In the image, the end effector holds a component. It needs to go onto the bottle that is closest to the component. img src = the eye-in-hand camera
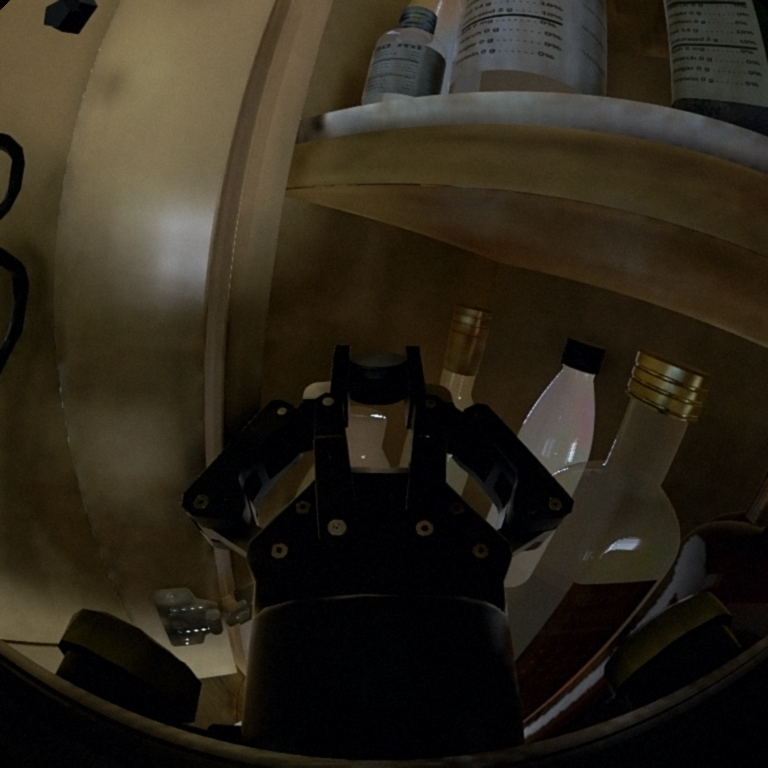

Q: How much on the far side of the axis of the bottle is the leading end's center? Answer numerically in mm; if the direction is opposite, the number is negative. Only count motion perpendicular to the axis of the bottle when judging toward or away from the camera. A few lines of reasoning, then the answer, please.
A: Leading end at (376, 394), bottle at (363, 415)
Gap along the axis ≈ 13.1 mm
Pushed straight on, it lands at (372, 417)
Its miss has a component of 0.3 px further from the camera
Scale that way ≈ 0.78 px/mm
Offset = 0.3 / 0.78 = 0.4 mm
Answer: 0.4

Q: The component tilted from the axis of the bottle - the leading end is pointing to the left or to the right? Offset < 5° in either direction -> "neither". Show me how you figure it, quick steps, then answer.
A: Leading end at (376, 394)
10 mm back along its center line: (377, 375)
If it were straight, that would be at (379, 375)
The difference has a component of 2.9 px to the left
At about 2.01 px/mm, that's 2.9 / 2.01 = 1.4 mm
Its upper end leans asin(1.4 / 10) = 8° that way, so its leading end points to the right
Answer: Right

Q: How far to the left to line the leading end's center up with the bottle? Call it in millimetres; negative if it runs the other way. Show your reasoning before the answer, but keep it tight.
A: Leading end at (376, 394), bottle at (363, 415)
Gap along the axis ≈ 13.1 mm
Pushed straight on, it lands at (372, 417)
Its miss has a component of 9.1 px to the right
Scale that way ≈ 1.92 px/mm
Offset = 9.1 / 1.92 = 4.7 mm
Answer: 4.7

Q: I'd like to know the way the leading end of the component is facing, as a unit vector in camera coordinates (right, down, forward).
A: [-0.03, 0.94, 0.35]

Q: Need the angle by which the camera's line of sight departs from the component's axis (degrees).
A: 68
